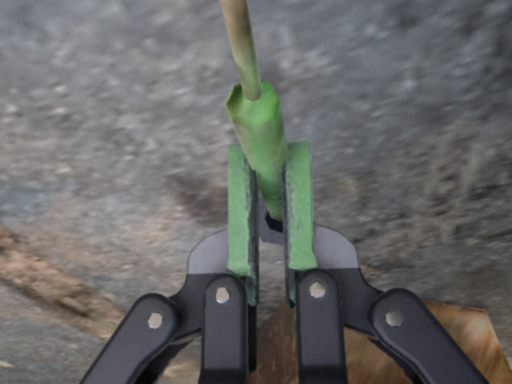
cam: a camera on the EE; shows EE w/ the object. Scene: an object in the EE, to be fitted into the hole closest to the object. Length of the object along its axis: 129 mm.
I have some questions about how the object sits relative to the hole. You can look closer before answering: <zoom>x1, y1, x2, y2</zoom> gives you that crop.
<zoom>220, 170, 320, 270</zoom>
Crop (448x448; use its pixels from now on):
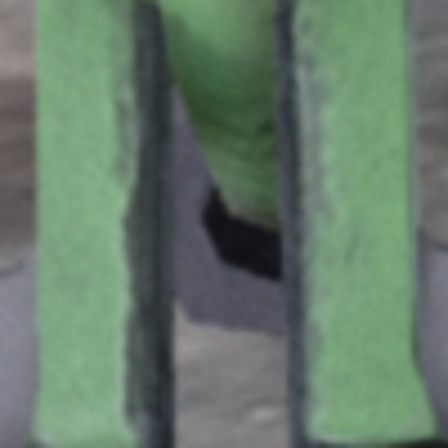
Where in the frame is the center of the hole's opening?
[273, 204]
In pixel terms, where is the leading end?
[277, 170]
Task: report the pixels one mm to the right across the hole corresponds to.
10.2
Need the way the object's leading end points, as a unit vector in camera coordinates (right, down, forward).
[0.13, 0.30, 0.94]
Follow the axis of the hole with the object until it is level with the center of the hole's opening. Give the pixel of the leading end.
[276, 172]
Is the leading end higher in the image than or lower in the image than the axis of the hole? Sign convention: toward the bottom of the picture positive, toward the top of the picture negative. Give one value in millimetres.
-3
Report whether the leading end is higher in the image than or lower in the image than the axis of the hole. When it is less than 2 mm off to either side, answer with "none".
Higher
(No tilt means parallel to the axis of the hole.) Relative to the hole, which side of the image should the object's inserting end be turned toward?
Left
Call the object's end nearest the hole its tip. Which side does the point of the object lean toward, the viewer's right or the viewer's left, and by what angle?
The viewer's right, 6°
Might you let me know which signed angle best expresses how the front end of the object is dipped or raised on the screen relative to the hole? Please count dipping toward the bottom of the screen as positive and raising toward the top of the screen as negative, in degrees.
+11°
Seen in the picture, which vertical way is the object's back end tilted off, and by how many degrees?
Up, 11°
